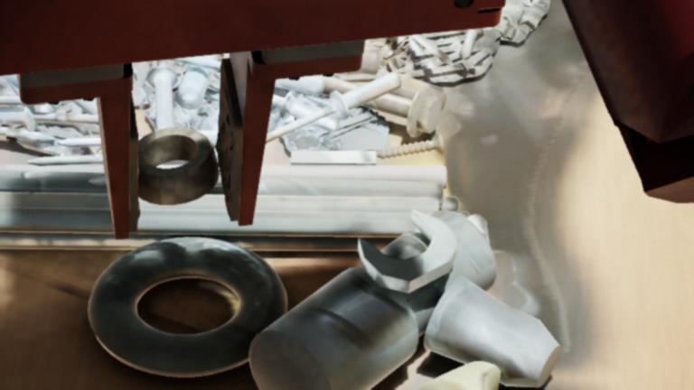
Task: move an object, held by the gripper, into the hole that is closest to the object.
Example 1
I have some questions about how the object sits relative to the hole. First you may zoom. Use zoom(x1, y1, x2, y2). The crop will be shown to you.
zoom(10, 30, 350, 370)
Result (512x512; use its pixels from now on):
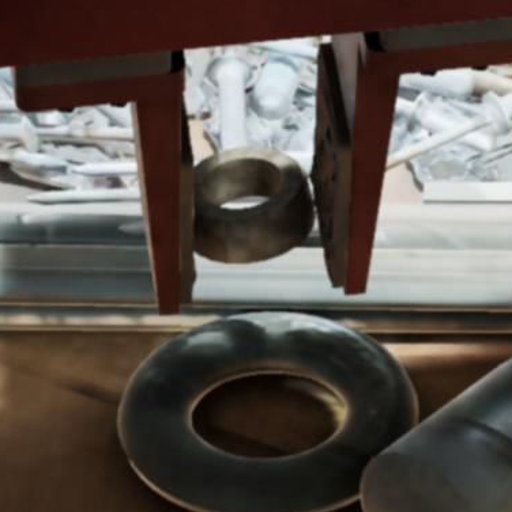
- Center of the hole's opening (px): (267, 394)
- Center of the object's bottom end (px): (248, 221)
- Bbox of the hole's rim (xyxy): [171, 333, 362, 457]
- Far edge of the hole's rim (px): (264, 333)
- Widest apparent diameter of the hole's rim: 192 px
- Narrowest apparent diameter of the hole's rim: 123 px
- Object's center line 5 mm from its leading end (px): (244, 198)
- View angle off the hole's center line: 50°
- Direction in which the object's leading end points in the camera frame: [0.09, 0.78, 0.62]
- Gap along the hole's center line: 33 mm
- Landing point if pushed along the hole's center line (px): (256, 369)
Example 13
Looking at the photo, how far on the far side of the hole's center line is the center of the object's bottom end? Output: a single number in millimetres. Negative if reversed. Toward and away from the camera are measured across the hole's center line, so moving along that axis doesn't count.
7
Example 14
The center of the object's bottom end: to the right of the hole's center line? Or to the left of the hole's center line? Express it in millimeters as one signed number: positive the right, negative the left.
-2
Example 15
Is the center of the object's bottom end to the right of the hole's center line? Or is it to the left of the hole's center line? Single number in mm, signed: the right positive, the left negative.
-2
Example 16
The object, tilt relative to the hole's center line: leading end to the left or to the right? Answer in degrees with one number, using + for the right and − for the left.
5
